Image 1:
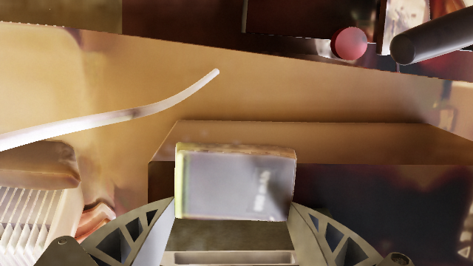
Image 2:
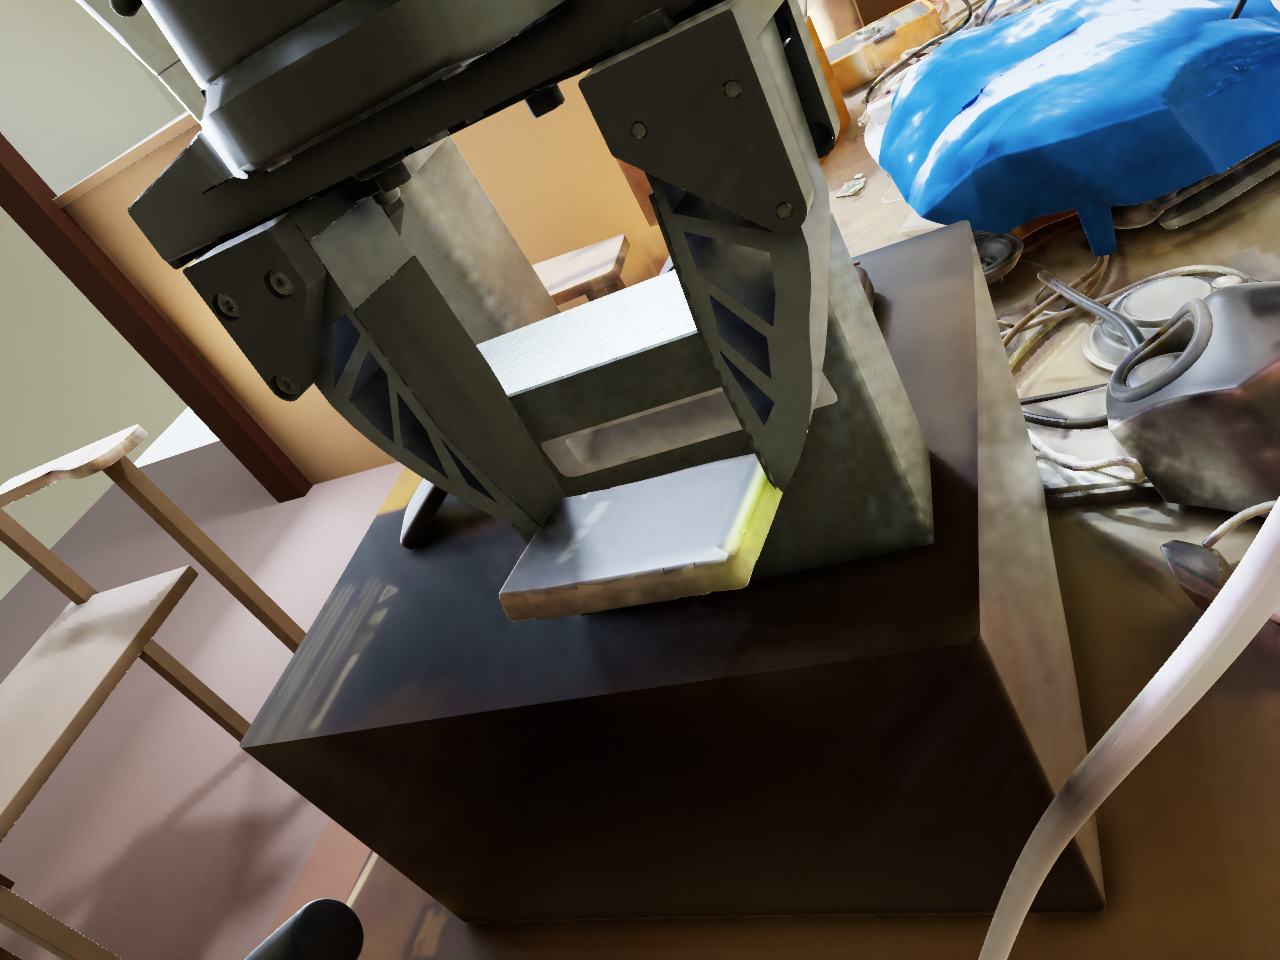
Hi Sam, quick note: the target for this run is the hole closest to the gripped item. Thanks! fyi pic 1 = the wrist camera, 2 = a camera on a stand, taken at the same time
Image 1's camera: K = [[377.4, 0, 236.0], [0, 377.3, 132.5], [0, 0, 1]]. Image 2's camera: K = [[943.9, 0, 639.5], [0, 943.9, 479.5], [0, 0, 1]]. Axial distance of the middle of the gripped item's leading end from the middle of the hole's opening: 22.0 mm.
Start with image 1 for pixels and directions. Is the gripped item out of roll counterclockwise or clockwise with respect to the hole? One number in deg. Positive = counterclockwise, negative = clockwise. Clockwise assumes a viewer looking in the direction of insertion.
-1

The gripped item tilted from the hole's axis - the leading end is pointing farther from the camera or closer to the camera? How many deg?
7° farther

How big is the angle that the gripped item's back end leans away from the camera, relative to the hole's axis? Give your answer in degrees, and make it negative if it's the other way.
-7

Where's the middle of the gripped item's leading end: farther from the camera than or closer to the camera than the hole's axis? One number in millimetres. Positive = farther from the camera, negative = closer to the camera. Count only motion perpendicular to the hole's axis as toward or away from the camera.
0.2
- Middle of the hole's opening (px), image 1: (233, 257)
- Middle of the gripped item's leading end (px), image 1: (232, 218)
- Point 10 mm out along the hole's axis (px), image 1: (233, 240)
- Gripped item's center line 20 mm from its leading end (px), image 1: (233, 182)
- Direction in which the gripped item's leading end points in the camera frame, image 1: [-0.01, 0.93, 0.37]
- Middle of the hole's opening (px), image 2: (680, 423)
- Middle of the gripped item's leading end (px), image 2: (665, 483)
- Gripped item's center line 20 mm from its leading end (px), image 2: (642, 537)
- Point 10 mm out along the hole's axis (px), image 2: (673, 449)
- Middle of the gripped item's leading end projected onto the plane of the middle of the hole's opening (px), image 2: (681, 424)
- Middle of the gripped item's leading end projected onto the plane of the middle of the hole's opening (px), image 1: (233, 257)
